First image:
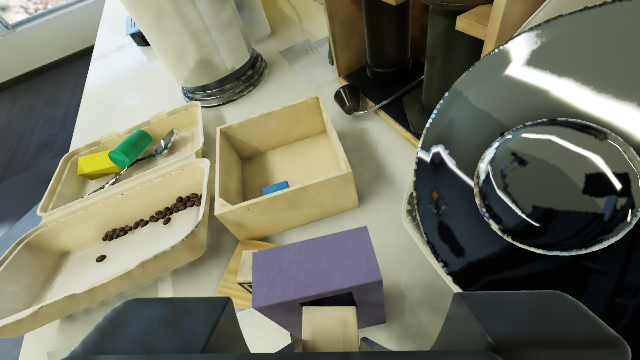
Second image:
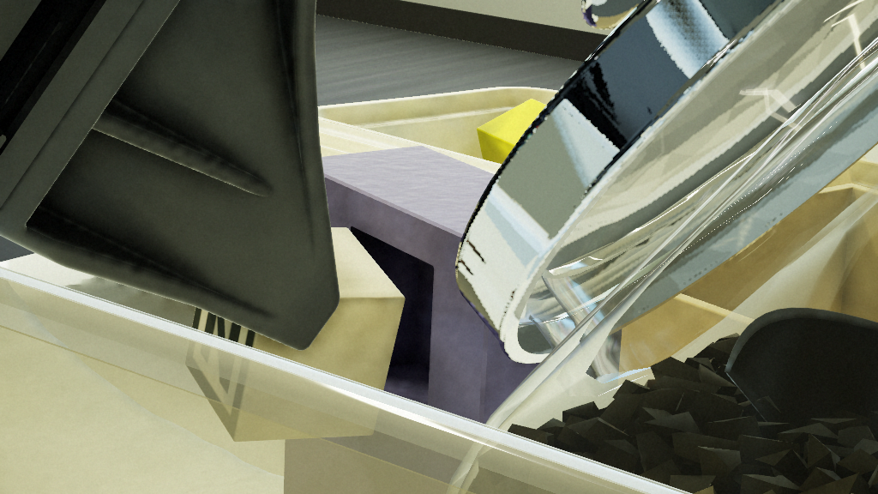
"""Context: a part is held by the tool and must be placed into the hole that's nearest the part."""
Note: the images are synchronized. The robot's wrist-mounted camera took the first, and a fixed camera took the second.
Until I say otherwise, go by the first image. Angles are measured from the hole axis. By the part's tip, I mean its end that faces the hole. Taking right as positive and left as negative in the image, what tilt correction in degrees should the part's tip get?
-8°
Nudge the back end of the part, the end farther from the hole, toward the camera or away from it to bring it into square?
Away from it
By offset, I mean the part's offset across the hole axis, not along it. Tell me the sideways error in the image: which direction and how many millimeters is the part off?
Left, 1.6 mm
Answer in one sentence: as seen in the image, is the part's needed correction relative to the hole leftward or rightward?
Its needed correction is rightward.
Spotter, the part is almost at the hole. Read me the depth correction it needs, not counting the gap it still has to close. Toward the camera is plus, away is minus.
+1.7 mm
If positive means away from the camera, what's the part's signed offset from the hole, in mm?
+1.7 mm
